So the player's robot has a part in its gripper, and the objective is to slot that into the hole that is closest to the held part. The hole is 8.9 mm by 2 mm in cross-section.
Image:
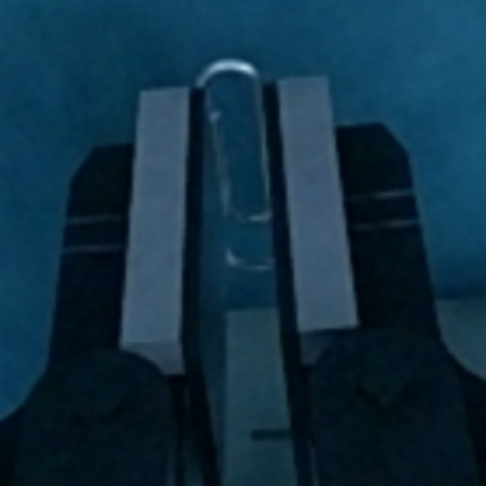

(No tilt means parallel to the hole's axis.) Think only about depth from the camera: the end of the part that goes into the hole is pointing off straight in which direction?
Away from the camera

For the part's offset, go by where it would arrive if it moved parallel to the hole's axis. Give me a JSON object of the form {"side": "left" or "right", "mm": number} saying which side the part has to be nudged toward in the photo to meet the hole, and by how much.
{"side": "right", "mm": 3}

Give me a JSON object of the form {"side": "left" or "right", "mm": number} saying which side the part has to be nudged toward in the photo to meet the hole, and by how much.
{"side": "right", "mm": 3}

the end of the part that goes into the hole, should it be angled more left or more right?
left

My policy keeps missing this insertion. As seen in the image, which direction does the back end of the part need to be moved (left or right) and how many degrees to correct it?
Right, 4.6 degrees

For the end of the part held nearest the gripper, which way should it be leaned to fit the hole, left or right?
right
